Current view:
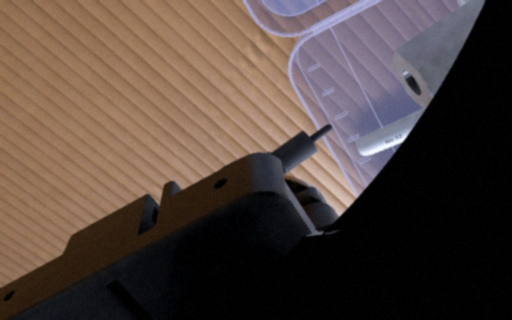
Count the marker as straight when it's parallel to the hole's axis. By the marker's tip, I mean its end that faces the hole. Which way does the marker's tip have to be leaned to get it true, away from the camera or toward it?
Toward
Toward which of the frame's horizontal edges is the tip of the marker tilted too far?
Toward the top edge
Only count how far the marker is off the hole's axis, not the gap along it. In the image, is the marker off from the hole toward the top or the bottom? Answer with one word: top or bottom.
top
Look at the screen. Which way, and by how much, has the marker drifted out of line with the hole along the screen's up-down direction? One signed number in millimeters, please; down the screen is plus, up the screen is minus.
-3.0 mm
